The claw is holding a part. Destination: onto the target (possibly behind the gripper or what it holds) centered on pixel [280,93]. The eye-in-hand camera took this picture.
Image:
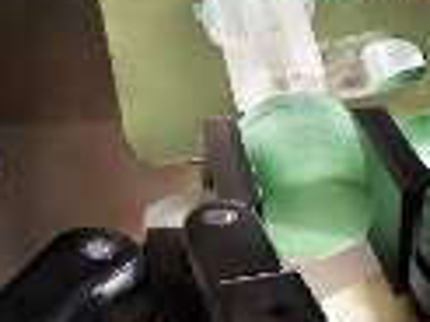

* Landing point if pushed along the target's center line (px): (279, 90)

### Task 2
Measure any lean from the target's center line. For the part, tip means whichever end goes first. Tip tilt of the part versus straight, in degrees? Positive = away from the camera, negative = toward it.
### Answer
+23°

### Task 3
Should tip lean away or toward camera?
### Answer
toward
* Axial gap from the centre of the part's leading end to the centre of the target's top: 10.8 mm

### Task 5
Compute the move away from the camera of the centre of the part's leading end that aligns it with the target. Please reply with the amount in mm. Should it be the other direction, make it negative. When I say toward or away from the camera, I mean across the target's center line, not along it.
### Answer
1.7
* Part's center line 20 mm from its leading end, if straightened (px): (315, 229)

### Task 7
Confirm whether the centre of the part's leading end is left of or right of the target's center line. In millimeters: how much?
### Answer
0.0 mm
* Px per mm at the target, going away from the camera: 1.9
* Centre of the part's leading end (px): (291, 137)
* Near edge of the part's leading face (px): (280, 93)
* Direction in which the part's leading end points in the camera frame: [-0.07, -0.64, 0.77]
